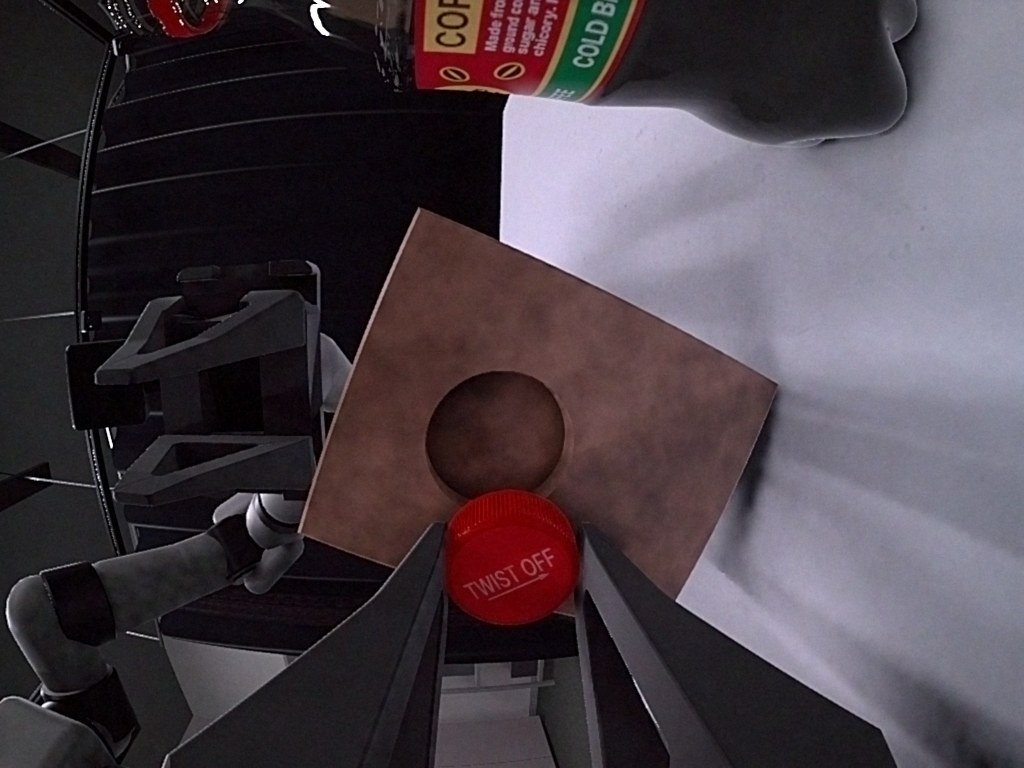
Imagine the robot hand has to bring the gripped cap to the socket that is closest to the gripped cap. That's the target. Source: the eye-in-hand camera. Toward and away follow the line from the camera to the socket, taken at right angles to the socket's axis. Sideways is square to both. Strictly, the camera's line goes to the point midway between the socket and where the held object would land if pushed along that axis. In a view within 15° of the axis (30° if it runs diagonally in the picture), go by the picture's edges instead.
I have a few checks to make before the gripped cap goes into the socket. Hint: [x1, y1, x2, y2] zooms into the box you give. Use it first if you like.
[270, 268, 770, 768]
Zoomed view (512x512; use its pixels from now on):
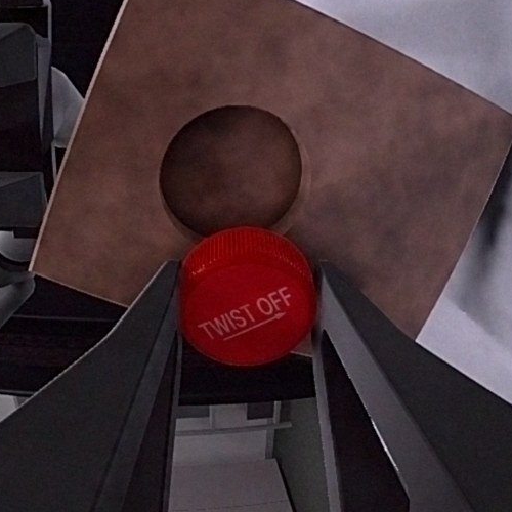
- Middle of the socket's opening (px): (236, 182)
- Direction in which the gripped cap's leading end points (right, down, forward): [-0.04, -0.21, 0.98]
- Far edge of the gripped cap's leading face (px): (266, 333)

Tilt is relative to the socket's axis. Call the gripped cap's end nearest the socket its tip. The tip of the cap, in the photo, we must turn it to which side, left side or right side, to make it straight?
left

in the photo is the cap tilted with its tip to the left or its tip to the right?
right
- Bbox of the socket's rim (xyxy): [159, 105, 311, 252]
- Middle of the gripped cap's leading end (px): (245, 285)
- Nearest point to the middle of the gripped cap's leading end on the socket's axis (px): (239, 188)
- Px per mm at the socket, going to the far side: 4.3

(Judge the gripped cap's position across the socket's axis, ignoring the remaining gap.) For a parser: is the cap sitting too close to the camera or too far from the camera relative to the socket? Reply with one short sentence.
It is too far from the camera.

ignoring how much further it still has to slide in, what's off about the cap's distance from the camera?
it's too far
